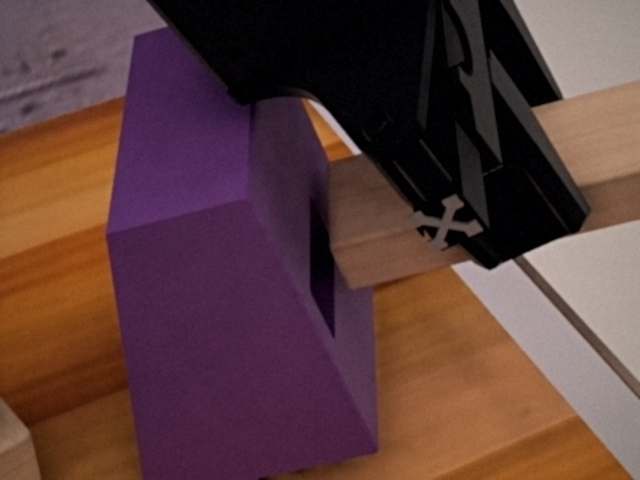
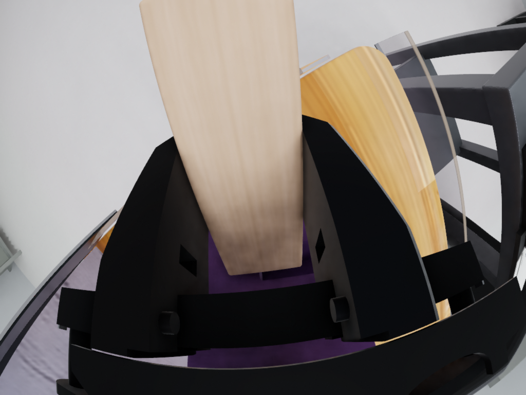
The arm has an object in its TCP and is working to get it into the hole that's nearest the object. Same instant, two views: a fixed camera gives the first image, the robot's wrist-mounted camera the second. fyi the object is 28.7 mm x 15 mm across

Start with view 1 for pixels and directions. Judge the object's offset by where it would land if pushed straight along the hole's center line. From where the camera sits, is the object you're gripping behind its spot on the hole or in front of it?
Behind
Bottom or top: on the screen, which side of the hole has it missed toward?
top
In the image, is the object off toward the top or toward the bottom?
Top
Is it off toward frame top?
Yes
